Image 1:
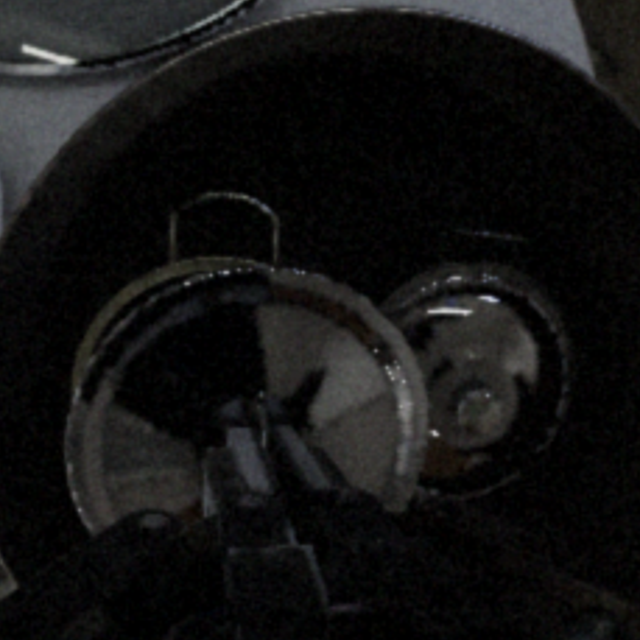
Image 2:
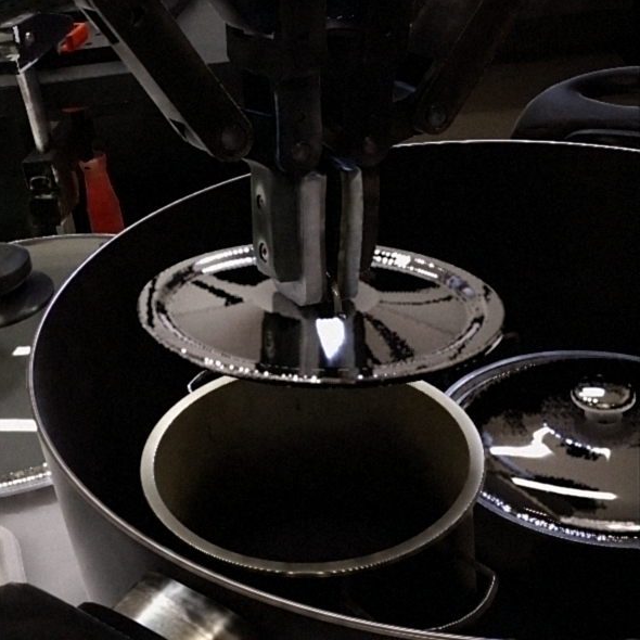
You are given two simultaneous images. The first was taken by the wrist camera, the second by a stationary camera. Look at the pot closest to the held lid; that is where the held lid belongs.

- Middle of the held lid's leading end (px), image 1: (253, 451)
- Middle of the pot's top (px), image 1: (217, 404)
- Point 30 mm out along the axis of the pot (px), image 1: (214, 448)
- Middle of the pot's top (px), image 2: (304, 449)
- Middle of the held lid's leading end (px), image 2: (313, 308)
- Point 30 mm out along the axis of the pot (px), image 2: (293, 362)
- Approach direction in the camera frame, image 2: [0.19, 0.90, 0.39]
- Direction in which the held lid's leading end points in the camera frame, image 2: [0.07, 0.95, 0.30]
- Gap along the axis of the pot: 41.3 mm
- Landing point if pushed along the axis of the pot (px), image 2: (327, 427)
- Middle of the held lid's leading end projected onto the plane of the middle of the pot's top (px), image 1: (250, 389)

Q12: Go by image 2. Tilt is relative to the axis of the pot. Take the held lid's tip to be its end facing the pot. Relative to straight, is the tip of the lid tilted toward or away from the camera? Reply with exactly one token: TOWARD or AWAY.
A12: TOWARD

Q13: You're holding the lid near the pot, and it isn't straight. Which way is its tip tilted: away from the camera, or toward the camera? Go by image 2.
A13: toward

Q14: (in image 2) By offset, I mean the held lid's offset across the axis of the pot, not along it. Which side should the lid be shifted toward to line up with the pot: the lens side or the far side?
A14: the lens side

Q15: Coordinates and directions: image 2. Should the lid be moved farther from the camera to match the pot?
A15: No

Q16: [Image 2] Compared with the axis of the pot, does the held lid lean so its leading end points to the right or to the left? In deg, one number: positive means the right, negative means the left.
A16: -6

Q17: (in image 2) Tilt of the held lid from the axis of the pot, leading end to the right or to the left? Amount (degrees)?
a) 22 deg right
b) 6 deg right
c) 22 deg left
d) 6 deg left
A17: d
